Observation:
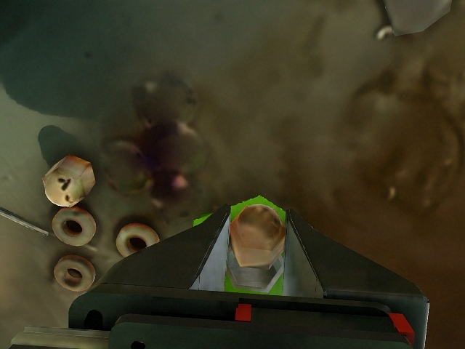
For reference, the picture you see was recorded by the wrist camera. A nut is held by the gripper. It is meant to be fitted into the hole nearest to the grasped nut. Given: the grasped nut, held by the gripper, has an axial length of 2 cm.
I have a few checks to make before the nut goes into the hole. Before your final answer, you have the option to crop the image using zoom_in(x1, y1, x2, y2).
zoom_in(220, 190, 350, 320)
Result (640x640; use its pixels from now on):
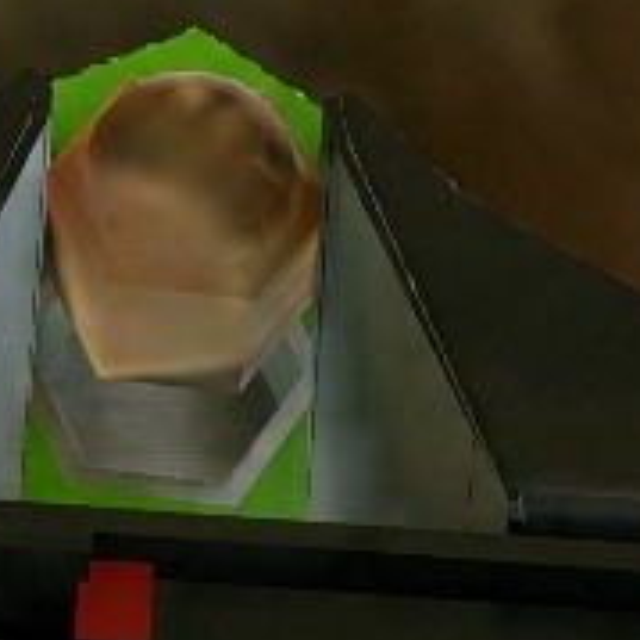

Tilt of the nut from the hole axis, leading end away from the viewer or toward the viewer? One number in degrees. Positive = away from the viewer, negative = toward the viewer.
-8
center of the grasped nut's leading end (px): (177, 290)
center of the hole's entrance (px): (164, 356)
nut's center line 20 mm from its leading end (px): (195, 133)
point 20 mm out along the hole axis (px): (178, 252)
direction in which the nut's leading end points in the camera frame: [-0.02, 0.63, 0.78]
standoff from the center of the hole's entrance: 13.7 mm
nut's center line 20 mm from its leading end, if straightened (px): (194, 171)
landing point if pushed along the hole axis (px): (167, 359)
